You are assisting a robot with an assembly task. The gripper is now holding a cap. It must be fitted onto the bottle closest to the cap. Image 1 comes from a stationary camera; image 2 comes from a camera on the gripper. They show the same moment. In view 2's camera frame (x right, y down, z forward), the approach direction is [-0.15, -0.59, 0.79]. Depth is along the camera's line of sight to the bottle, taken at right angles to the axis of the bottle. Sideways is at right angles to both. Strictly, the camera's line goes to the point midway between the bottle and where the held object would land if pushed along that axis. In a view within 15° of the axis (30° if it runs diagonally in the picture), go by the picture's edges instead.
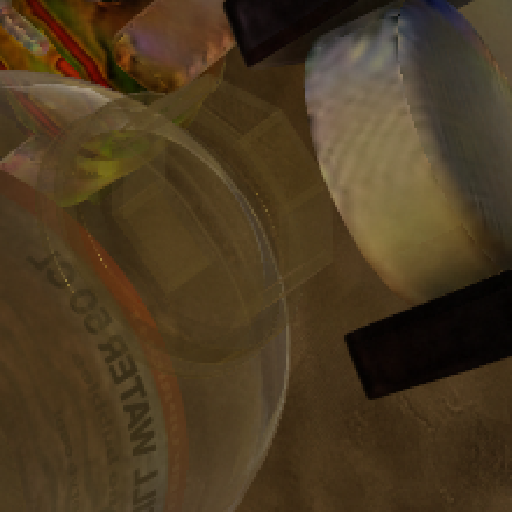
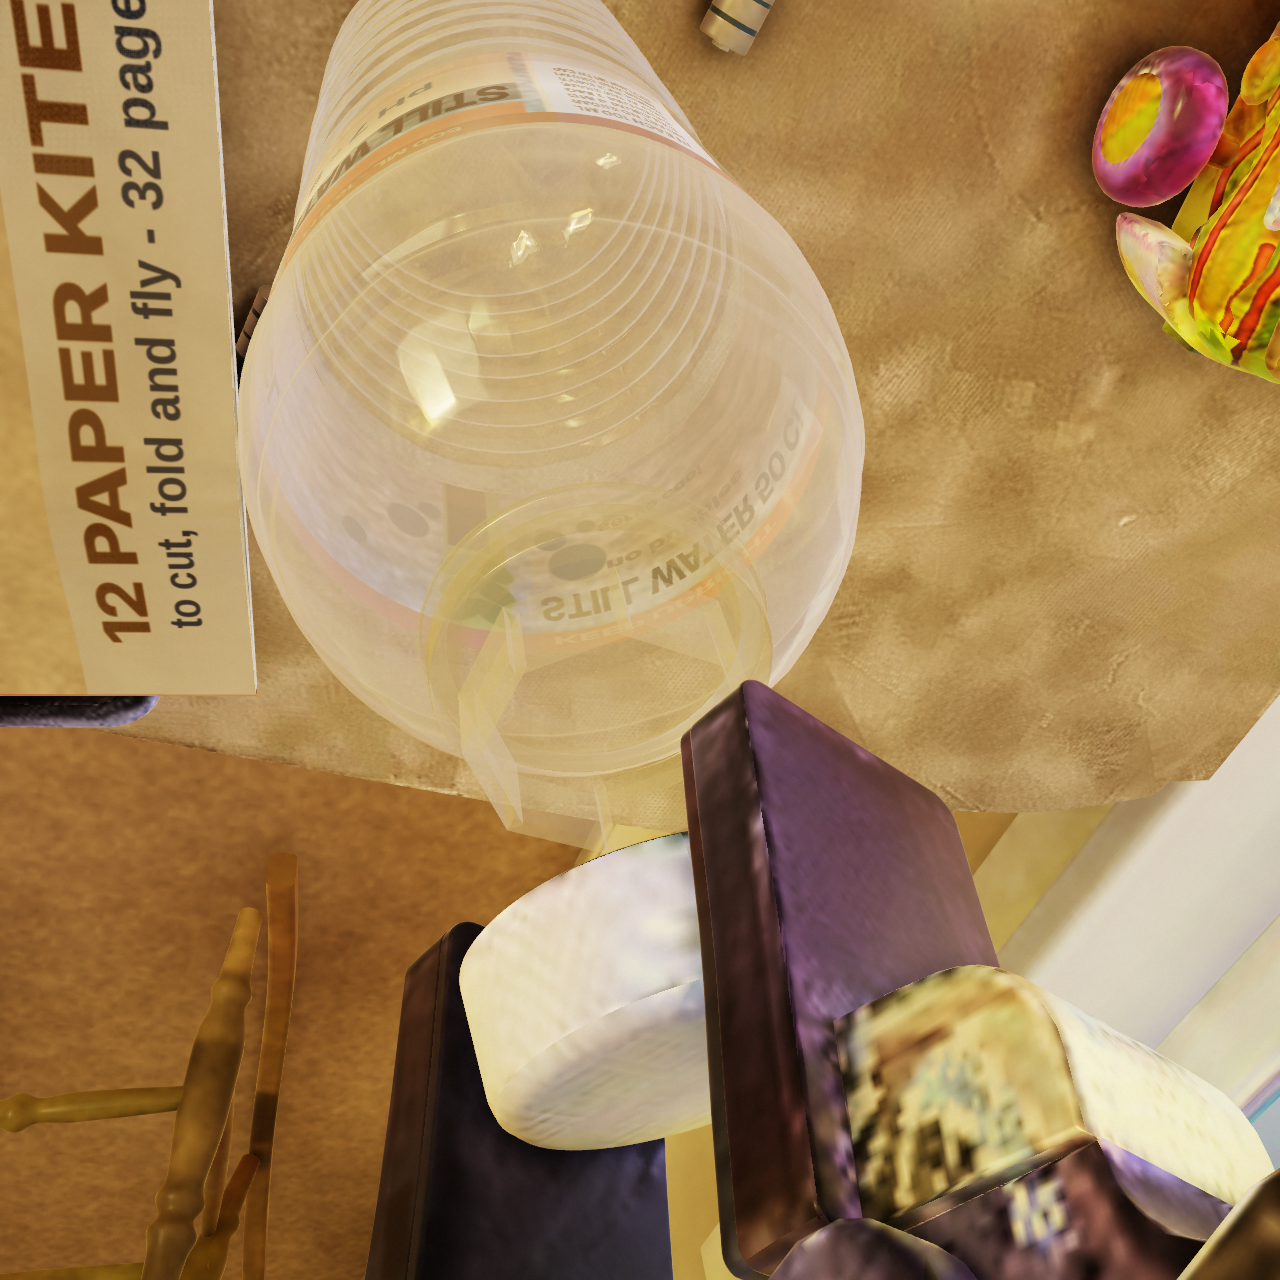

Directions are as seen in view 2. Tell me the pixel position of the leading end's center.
(653, 931)

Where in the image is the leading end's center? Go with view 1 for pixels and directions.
(386, 172)

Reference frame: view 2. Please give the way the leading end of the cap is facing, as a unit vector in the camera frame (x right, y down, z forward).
[-0.28, -0.76, 0.59]

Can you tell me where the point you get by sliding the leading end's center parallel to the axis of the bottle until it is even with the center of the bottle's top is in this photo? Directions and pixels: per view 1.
(308, 224)

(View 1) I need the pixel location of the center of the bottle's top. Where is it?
(247, 183)

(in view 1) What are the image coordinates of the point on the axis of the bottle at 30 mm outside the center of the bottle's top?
(457, 32)

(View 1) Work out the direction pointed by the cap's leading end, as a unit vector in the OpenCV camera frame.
[-0.86, 0.27, 0.42]

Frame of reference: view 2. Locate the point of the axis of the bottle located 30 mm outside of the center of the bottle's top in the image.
(689, 1083)

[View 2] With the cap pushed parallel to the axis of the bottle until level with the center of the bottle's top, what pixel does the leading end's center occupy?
(629, 817)

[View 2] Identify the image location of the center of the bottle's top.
(618, 746)

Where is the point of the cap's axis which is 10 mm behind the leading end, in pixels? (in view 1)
(475, 133)

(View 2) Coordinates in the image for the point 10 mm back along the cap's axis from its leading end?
(695, 1061)

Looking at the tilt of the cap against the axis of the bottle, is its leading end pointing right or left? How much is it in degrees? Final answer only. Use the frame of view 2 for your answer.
left, 6°

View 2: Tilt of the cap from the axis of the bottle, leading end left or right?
left

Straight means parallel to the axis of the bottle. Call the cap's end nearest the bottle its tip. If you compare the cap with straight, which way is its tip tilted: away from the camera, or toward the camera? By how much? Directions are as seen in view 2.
Toward the camera, 16 degrees

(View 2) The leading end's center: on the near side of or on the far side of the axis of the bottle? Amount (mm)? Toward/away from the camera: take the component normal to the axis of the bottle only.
far side, 7.9 mm

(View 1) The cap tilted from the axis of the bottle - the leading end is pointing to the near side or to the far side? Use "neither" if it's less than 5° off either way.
near side

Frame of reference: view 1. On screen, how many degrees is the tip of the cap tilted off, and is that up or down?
10°, up

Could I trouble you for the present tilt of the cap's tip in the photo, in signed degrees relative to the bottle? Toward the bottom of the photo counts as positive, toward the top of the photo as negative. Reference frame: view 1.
-10°
